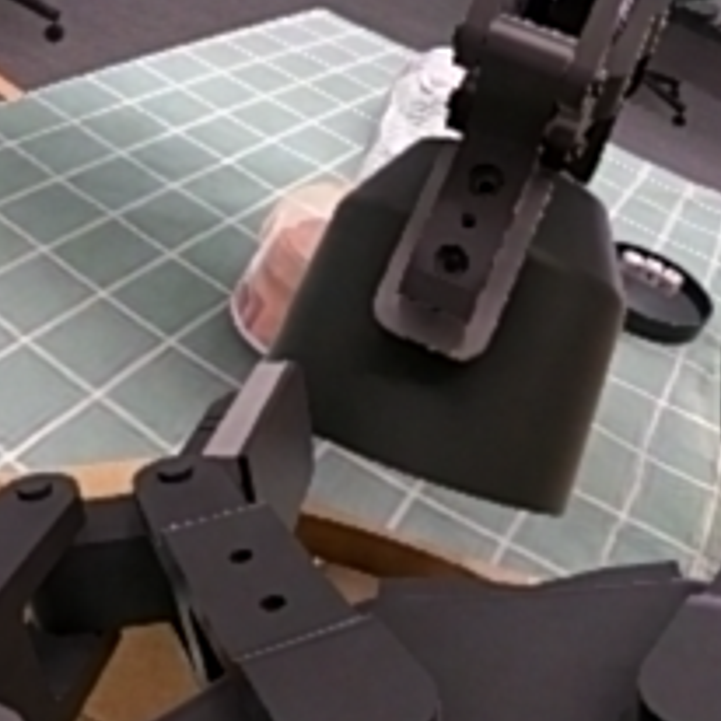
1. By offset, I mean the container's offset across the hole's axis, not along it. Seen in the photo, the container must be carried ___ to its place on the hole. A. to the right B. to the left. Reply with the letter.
A

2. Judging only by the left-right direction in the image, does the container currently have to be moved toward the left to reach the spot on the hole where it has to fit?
No
